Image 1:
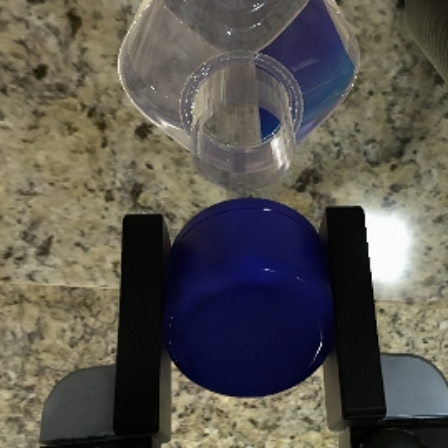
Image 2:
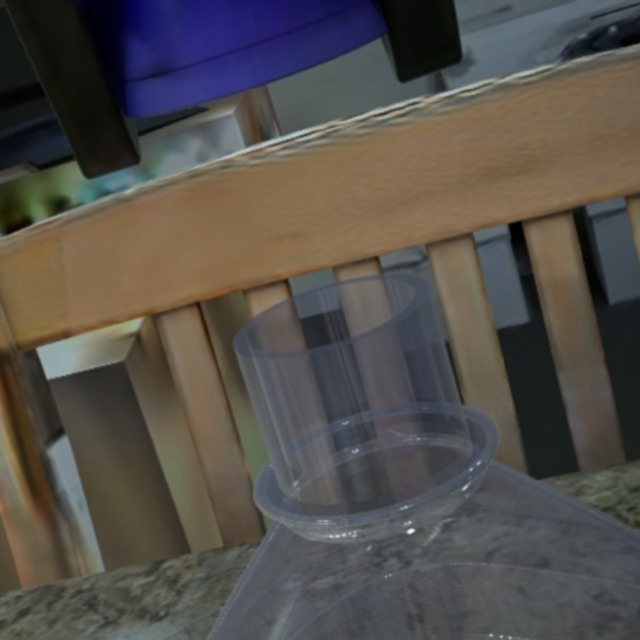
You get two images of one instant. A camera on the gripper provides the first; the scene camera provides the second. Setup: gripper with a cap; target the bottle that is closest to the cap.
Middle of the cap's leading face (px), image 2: [256, 70]
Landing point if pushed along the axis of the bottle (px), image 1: [244, 180]
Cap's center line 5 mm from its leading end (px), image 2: [243, 27]
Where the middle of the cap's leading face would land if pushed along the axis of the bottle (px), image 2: [337, 338]

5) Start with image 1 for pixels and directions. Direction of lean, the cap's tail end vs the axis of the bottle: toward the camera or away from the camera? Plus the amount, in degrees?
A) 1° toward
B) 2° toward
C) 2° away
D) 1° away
B
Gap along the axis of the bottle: 33.0 mm
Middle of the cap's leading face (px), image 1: [247, 264]
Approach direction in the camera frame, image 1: [-0.07, -0.47, 0.88]
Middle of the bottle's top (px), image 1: [243, 146]

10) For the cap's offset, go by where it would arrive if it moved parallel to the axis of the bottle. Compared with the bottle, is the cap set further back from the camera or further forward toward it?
Further back

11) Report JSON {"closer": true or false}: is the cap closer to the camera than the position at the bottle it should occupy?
{"closer": false}
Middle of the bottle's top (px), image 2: [329, 314]
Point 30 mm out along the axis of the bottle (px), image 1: [245, 216]

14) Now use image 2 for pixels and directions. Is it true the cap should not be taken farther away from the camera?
No

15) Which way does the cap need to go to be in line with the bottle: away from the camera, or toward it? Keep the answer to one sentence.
It needs to go away from the camera.
